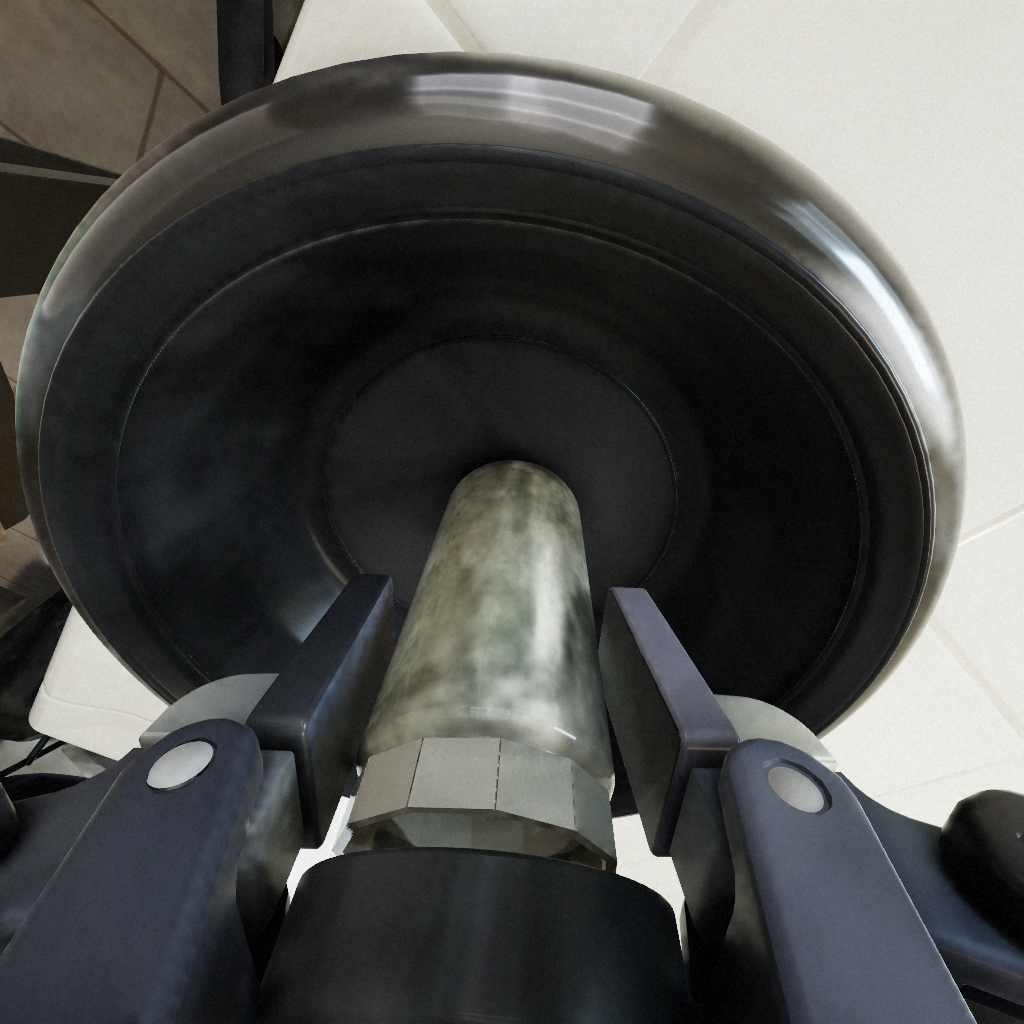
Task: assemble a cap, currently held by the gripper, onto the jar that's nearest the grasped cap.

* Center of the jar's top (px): x=475, y=869
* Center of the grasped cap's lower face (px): x=485, y=906
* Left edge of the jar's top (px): x=334, y=855
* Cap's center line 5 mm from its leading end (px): x=480, y=966
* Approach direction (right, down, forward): [0.06, -0.55, 0.84]
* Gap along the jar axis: 4.2 mm
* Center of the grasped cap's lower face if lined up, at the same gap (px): x=470, y=912
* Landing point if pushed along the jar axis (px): x=488, y=862
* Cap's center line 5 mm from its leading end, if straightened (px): x=480, y=965
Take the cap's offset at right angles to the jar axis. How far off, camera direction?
3.2 mm too close to the camera.
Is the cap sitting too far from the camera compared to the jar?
No
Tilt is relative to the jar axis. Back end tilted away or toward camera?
away
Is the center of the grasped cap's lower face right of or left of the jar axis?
Right
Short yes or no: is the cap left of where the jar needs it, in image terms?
No
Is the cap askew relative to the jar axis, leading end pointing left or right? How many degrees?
0°
